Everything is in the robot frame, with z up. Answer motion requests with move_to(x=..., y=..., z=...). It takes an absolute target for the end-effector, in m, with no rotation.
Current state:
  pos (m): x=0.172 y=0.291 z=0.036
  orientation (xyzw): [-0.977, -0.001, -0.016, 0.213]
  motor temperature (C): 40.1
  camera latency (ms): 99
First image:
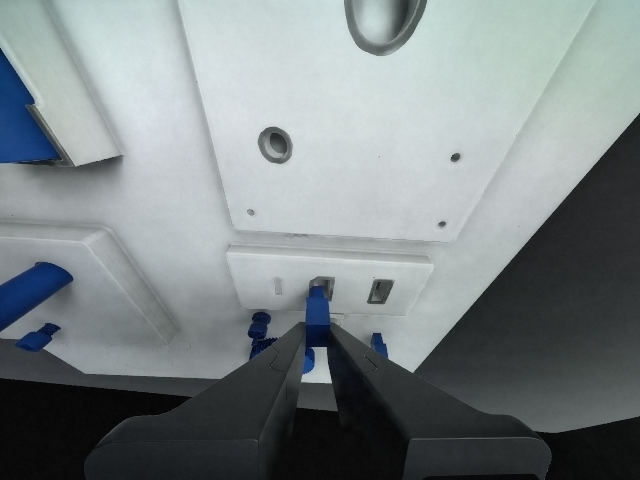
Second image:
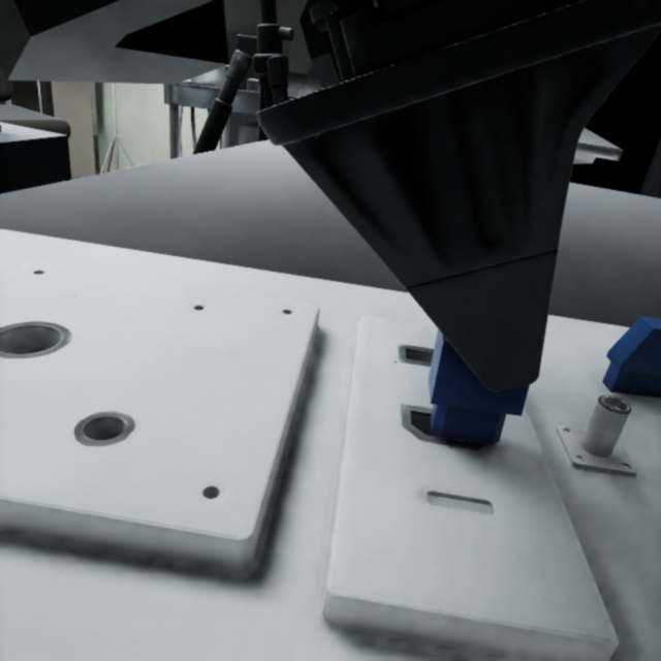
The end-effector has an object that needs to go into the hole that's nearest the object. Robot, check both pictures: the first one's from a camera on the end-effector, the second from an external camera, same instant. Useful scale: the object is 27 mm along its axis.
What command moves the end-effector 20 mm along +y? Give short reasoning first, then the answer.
Now at x=0.172 y=0.291 z=0.036
Move by x=0.000 y=0.020 z=0.000
x: 0.172 + 0.000 = 0.172
y: 0.291 + 0.020 = 0.311
z: 0.036 + 0.000 = 0.036
Answer: move_to(x=0.172, y=0.311, z=0.036)
